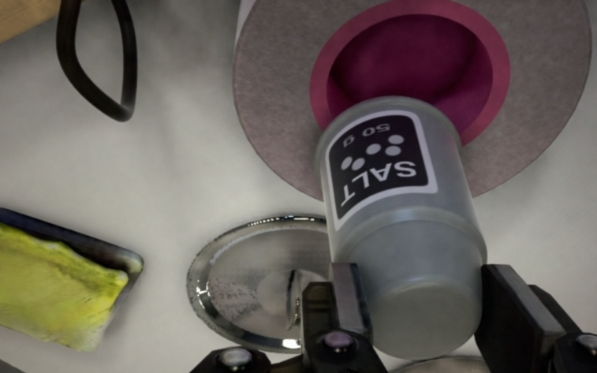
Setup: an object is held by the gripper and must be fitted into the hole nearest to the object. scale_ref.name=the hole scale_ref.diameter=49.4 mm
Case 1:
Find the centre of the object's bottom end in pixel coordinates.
(386,157)
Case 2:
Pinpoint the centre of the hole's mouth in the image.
(408,89)
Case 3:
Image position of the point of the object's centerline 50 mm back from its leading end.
(409,264)
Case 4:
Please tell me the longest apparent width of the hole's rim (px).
169 px
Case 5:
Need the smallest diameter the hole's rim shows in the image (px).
136 px
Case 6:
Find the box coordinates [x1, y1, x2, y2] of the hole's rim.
[326, 14, 492, 153]
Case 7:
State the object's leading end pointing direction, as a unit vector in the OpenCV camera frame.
[-0.01, -0.59, 0.81]
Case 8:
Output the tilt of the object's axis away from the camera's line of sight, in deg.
34°
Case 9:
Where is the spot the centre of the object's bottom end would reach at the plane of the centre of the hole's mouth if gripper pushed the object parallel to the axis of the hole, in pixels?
(385,150)
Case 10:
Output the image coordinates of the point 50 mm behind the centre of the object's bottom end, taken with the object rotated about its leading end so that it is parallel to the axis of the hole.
(406,278)
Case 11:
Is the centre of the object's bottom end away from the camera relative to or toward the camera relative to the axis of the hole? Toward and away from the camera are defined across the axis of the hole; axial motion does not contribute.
Away
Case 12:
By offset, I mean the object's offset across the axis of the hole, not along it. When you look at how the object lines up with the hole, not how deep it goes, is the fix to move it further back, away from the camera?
No
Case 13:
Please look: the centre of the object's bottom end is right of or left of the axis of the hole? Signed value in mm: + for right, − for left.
-10.5
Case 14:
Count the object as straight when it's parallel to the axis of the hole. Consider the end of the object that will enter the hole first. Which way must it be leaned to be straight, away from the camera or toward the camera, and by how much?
Toward the camera, 6°
